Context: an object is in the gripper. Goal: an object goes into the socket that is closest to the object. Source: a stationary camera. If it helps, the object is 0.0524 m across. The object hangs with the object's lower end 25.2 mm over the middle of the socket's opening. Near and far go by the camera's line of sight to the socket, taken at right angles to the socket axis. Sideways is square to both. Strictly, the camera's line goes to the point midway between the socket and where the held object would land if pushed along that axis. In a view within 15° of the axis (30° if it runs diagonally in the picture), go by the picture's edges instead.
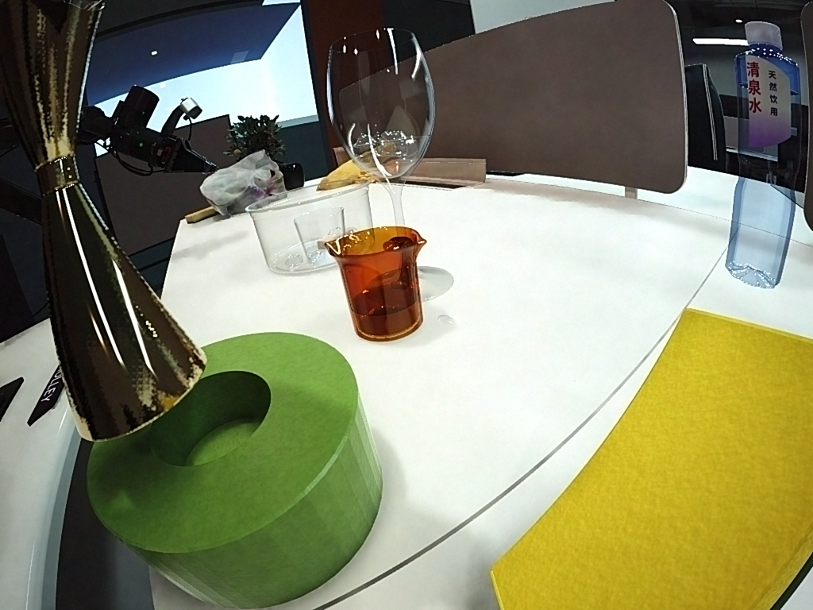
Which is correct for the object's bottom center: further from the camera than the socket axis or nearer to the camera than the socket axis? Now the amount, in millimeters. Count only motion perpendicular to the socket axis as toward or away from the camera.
5.8 mm nearer

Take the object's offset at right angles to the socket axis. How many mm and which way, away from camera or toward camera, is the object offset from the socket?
5.8 mm toward the camera.

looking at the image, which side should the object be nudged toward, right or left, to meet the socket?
right

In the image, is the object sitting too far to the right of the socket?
No

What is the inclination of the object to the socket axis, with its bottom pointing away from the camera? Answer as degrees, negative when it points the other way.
-4
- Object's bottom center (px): (139, 389)
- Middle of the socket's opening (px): (207, 412)
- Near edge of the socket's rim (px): (235, 448)
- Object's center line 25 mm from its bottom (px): (105, 320)
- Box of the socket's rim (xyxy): [149, 370, 270, 466]
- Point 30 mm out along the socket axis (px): (172, 346)
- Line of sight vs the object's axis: 70°
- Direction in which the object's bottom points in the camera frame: [0.19, 0.90, 0.40]
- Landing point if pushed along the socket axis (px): (174, 444)
